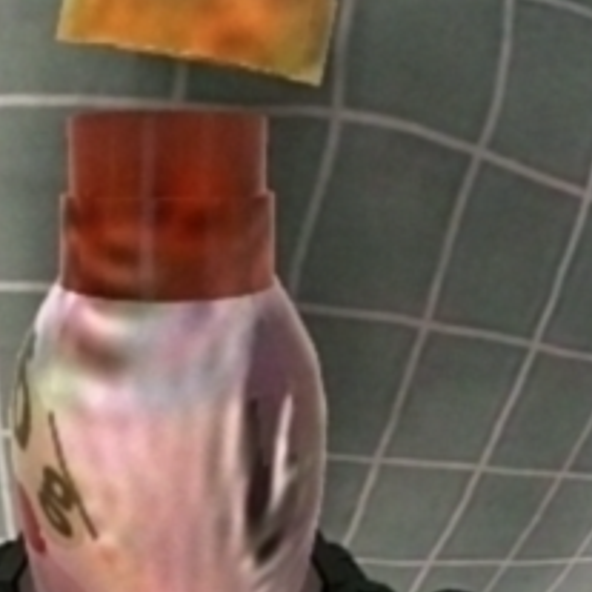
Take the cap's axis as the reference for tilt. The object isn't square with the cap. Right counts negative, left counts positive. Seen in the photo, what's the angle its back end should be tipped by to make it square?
10.2°
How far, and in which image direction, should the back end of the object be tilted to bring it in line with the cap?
10.2° to the left
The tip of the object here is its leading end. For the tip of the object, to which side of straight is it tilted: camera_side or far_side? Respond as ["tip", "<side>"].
["tip", "far_side"]
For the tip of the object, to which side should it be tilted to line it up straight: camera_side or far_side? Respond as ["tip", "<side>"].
["tip", "camera_side"]
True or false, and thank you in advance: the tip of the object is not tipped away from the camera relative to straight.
False
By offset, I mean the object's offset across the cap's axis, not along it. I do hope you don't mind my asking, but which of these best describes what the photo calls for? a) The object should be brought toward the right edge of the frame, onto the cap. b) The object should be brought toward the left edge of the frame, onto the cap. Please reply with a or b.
a
